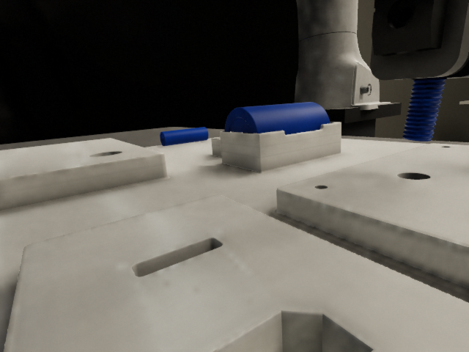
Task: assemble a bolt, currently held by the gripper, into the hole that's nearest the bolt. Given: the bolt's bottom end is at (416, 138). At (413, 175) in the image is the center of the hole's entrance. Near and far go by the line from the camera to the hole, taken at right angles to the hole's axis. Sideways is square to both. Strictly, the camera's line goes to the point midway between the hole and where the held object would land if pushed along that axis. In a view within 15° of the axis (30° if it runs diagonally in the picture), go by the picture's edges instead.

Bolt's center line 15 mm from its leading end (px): (427, 88)
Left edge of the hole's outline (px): (397, 174)
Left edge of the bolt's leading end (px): (401, 137)
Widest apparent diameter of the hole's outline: 33 px
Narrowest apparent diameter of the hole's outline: 7 px
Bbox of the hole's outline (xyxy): [397, 172, 429, 179]
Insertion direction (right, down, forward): [0.07, 0.97, 0.24]
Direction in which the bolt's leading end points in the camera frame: [0.01, 0.94, 0.34]
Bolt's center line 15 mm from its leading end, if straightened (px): (421, 88)
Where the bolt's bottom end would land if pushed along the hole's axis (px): (413, 175)
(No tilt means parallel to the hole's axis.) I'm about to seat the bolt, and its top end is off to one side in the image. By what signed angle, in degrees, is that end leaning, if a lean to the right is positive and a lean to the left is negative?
6°
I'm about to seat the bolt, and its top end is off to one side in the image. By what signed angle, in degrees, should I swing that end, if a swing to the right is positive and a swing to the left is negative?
-6°
